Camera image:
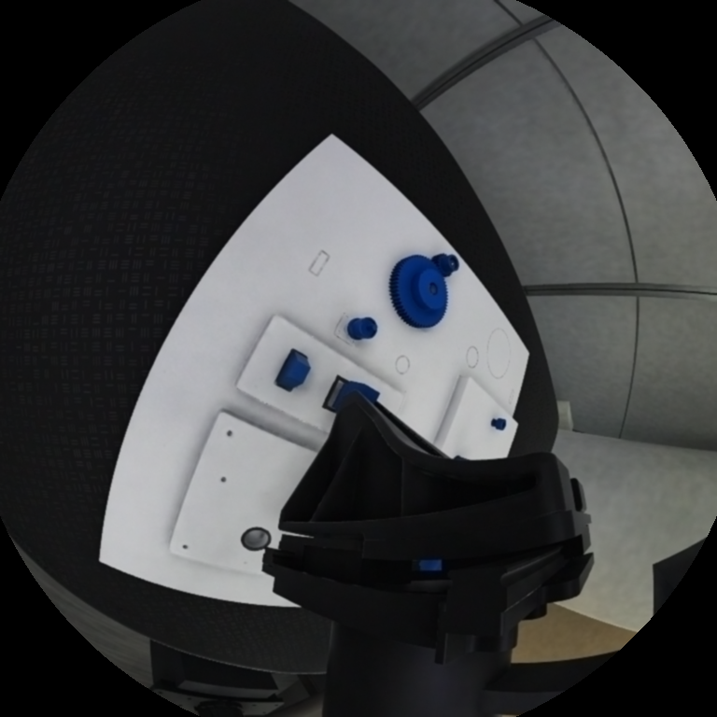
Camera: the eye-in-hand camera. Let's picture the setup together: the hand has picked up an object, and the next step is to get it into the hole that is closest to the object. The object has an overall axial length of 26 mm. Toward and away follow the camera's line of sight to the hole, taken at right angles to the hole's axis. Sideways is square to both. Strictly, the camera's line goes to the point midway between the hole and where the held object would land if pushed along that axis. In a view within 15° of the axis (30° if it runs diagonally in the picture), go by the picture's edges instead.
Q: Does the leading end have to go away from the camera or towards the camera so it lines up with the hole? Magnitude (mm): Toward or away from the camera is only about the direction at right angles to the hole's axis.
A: Away, 2.2 mm
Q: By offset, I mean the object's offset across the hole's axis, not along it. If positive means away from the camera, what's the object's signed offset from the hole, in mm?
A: -2.2 mm
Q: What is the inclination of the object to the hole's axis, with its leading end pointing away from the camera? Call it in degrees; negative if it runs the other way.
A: 1.6
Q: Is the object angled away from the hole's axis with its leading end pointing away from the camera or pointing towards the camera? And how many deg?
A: Away, 1.6°
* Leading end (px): (342, 398)
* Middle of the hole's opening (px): (338, 395)
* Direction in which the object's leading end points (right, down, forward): [-0.50, -0.03, 0.87]
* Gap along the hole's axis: 9.4 mm
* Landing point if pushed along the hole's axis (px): (335, 395)
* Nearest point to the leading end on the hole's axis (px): (345, 397)
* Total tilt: 1.6°
